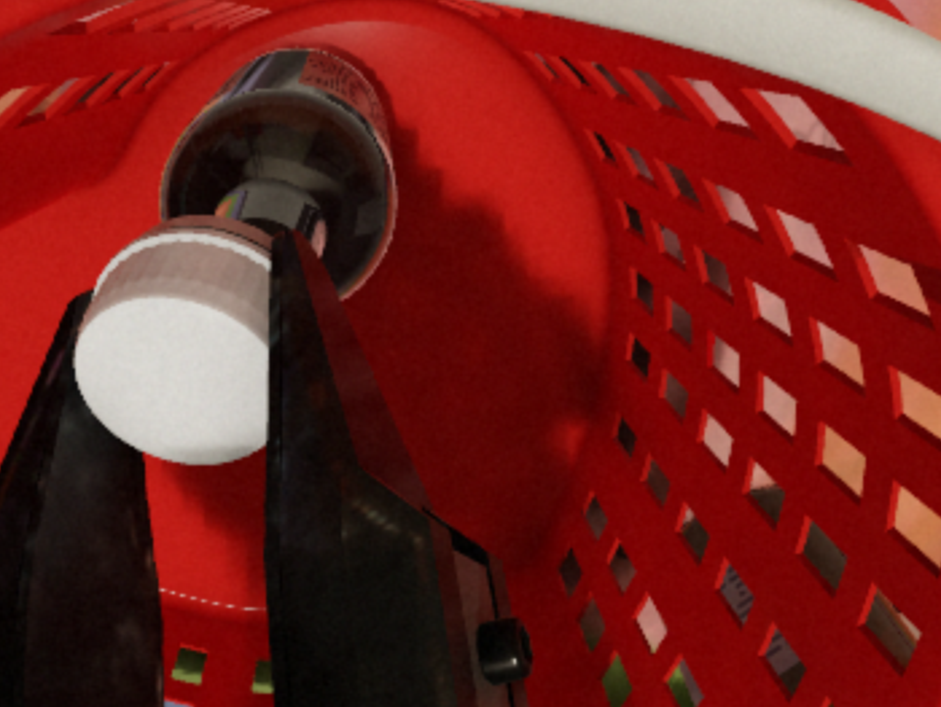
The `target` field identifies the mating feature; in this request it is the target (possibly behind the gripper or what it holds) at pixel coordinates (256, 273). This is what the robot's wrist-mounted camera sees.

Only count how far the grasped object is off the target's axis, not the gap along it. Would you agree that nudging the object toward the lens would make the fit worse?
Yes
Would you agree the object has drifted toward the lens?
Yes
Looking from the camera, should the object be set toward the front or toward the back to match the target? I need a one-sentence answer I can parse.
It should be set toward the back.
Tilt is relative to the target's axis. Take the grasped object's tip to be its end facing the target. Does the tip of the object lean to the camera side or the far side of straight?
It leans to the camera side, by 12°.
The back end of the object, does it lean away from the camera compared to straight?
Yes
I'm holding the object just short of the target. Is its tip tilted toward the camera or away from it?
Toward the camera.
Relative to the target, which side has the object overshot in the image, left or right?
Left
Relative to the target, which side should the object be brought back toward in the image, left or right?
Right
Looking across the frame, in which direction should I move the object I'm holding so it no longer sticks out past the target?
To the right.
